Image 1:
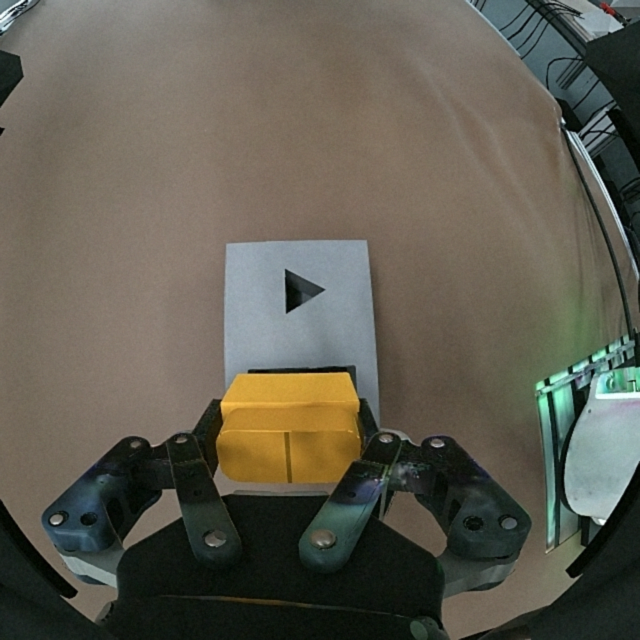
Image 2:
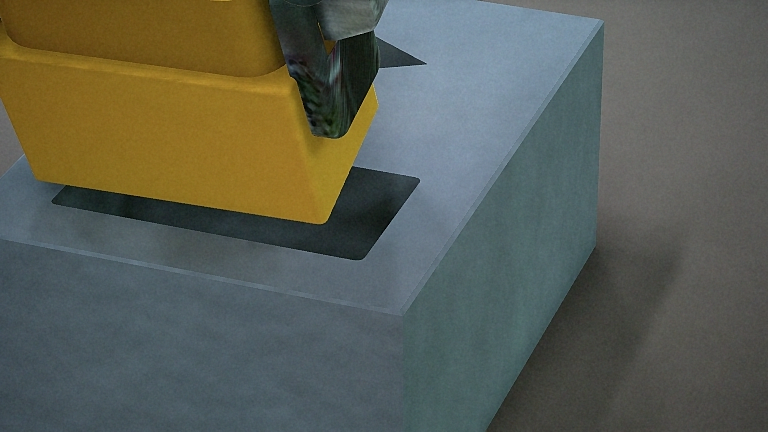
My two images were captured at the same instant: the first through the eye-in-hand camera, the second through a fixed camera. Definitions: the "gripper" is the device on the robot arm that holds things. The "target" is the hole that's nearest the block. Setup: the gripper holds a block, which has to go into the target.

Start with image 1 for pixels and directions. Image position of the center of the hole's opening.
(303, 395)
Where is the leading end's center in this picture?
(293, 399)
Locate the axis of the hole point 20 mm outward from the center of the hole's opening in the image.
(303, 398)
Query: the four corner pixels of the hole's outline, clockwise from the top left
(247, 369), (355, 364), (358, 420), (249, 425)
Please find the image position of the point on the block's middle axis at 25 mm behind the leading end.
(291, 421)
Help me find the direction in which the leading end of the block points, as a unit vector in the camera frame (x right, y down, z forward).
[-0.04, -0.20, 0.98]
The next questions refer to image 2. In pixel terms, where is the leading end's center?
(206, 142)
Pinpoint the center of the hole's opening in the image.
(237, 190)
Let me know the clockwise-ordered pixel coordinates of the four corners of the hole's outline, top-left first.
(122, 125), (422, 178), (361, 261), (48, 203)
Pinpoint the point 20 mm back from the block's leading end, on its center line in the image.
(182, 71)
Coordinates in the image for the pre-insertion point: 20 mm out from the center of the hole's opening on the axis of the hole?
(233, 100)
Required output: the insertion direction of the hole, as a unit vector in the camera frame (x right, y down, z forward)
[0.01, 0.87, 0.50]
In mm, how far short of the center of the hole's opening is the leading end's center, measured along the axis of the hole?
10.4 mm
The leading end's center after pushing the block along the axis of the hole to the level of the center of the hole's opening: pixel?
(208, 188)
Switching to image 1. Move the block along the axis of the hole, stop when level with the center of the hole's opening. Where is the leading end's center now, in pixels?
(293, 398)
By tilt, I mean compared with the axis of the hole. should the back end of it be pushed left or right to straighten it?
right
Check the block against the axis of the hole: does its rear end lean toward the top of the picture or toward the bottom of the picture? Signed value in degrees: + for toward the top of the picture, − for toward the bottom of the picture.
-22
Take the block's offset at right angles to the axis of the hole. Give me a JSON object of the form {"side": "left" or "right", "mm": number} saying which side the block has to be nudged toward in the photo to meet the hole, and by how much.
{"side": "right", "mm": 5.5}
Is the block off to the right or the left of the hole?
It's off to the left.
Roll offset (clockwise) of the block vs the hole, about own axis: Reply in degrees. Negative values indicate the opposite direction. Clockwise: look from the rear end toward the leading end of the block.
1
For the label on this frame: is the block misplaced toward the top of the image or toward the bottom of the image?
Bottom
